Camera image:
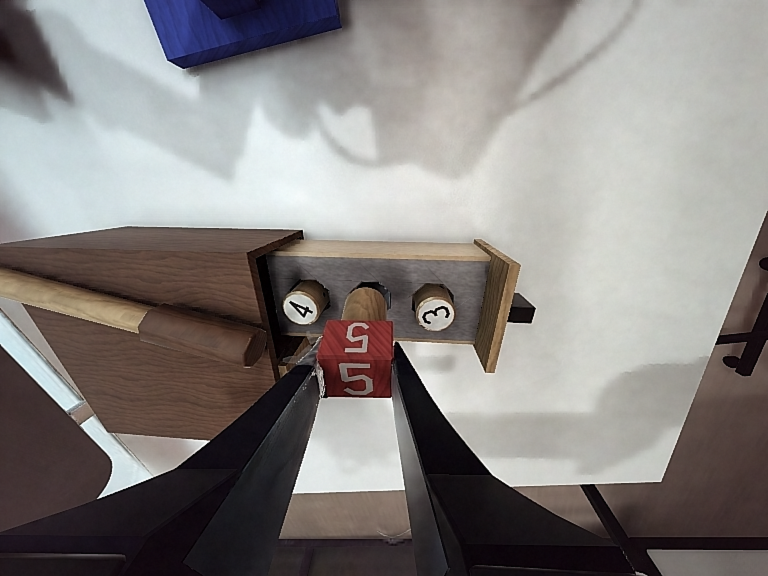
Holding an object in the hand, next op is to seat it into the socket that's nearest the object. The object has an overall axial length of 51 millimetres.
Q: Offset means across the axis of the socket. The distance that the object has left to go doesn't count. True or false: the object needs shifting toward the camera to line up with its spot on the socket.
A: False
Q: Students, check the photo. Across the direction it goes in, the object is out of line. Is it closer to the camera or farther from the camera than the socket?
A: Closer
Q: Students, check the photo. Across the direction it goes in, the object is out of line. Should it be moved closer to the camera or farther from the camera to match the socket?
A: Farther
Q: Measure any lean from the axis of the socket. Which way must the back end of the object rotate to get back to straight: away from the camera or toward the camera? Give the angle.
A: Toward the camera, 12°
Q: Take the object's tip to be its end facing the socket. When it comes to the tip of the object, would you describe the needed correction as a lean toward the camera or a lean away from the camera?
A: Away
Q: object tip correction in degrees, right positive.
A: 7
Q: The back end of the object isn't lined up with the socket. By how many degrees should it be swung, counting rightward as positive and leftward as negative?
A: -7°
